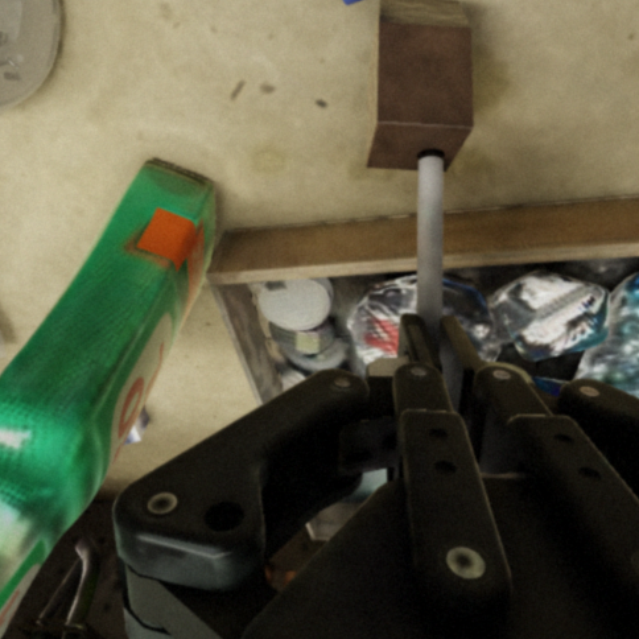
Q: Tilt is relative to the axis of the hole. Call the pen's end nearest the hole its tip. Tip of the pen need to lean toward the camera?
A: No
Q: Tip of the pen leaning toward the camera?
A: Yes
